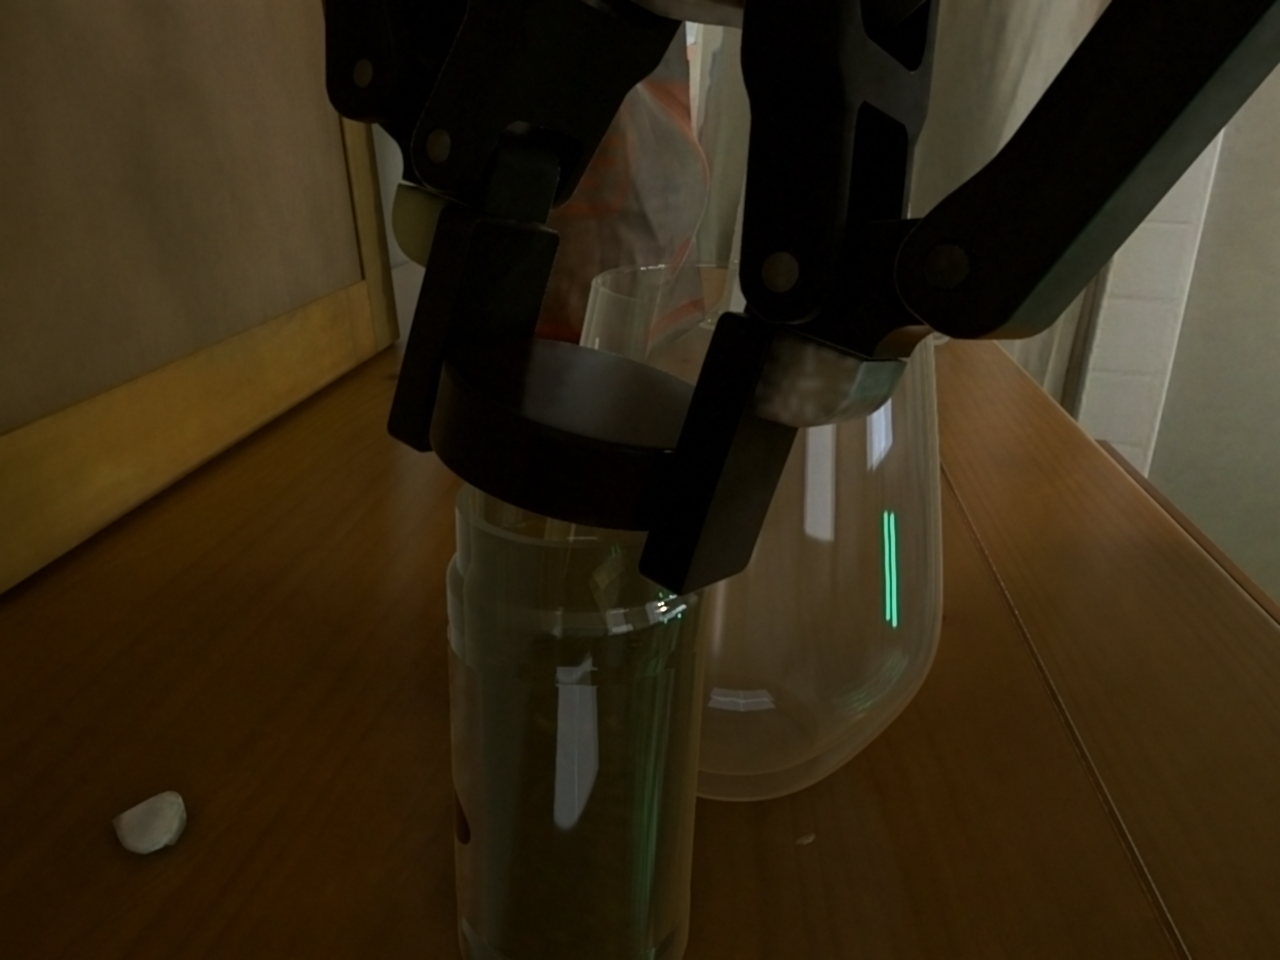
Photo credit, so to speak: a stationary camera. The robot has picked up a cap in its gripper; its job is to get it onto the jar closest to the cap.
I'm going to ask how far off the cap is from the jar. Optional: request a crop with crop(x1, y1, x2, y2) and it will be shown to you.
crop(340, 220, 820, 700)
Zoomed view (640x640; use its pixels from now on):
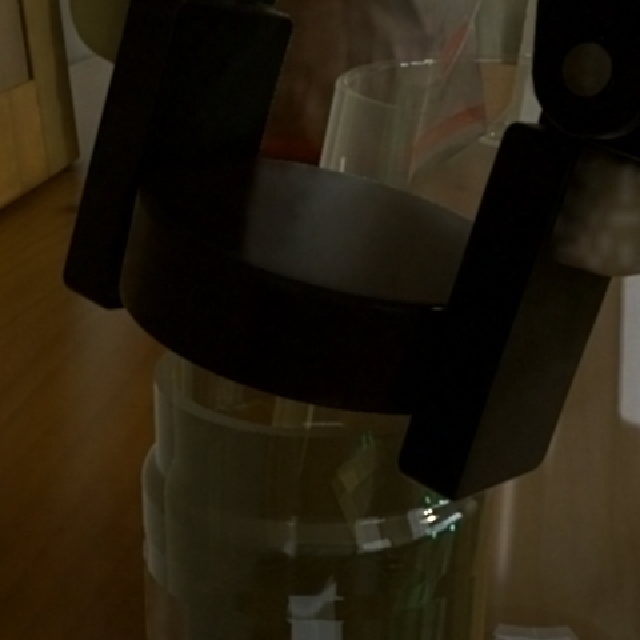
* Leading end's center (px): (315, 322)
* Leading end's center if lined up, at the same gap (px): (323, 316)
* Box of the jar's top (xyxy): [153, 316, 487, 438]
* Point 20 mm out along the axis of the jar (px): (324, 202)
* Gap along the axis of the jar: 6.6 mm
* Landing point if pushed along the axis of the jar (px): (314, 376)
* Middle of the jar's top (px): (322, 370)

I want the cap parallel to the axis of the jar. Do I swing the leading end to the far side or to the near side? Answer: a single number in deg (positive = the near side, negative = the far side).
2.7

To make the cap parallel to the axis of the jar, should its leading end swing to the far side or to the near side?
Near side

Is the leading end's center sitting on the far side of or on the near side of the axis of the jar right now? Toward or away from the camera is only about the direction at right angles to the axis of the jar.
Near side

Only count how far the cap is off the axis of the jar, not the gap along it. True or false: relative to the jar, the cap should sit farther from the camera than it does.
True
